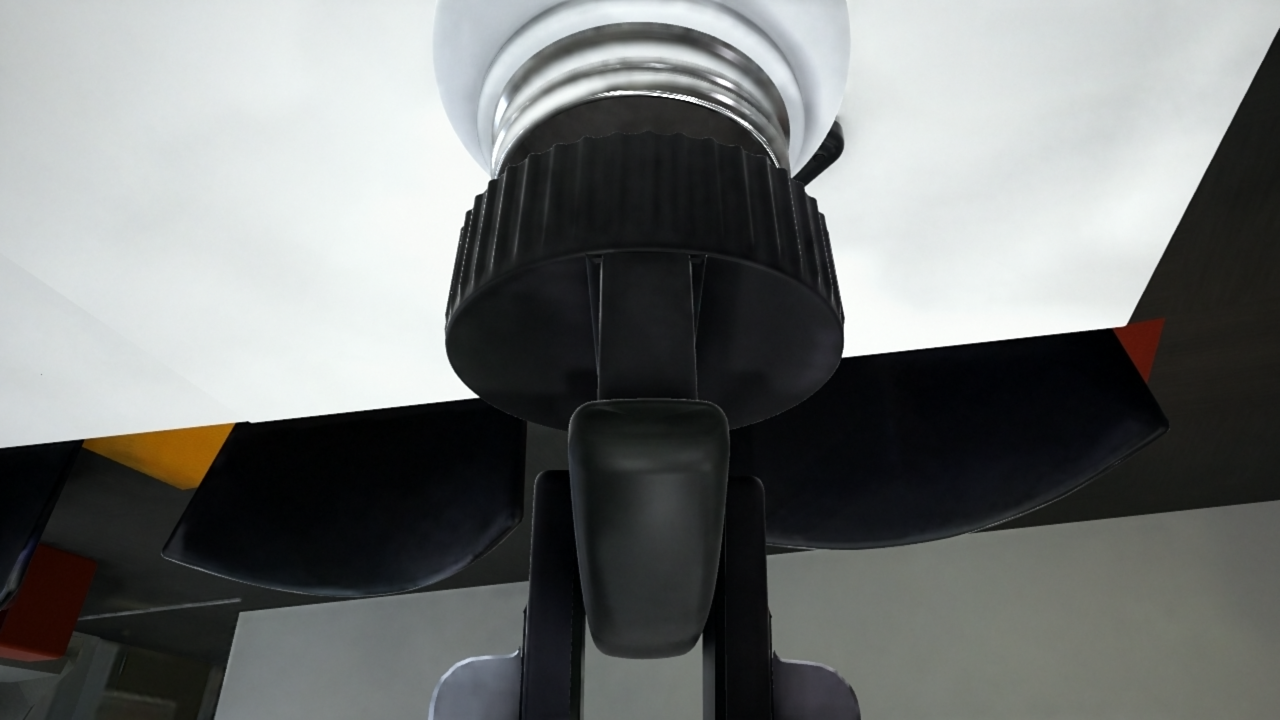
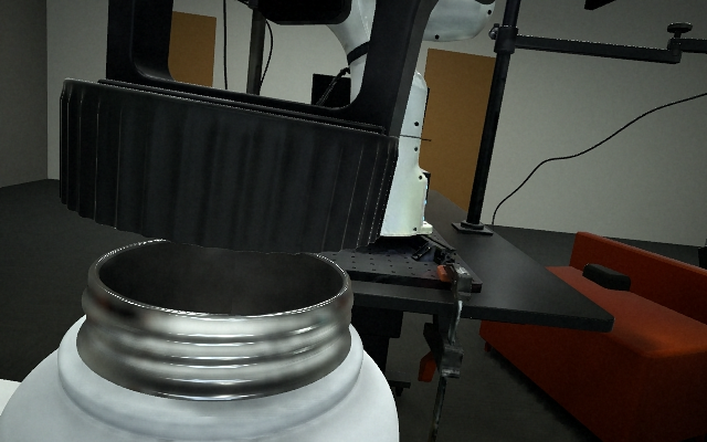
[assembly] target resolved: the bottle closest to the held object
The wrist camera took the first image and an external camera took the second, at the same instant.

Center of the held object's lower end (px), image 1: (644, 259)
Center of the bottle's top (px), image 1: (639, 206)
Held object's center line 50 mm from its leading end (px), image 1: (645, 519)
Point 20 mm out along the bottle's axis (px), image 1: (638, 289)
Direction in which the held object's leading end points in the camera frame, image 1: [0.00, -0.88, 0.47]
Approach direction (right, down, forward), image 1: [0.01, -0.86, 0.51]
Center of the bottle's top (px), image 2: (229, 266)
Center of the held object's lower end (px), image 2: (234, 208)
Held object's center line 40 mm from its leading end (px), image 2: (257, 26)
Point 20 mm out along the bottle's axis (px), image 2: (236, 181)
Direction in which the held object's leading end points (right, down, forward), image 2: [-0.17, 0.97, 0.19]
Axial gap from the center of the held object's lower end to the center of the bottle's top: 13.5 mm
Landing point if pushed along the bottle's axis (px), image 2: (230, 264)
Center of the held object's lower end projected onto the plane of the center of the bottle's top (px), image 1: (644, 205)
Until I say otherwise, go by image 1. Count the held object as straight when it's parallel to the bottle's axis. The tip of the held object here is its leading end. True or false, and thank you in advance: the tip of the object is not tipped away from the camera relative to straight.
True
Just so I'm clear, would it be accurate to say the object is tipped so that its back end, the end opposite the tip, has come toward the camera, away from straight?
No
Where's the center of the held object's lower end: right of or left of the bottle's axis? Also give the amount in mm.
Right, 1.0 mm
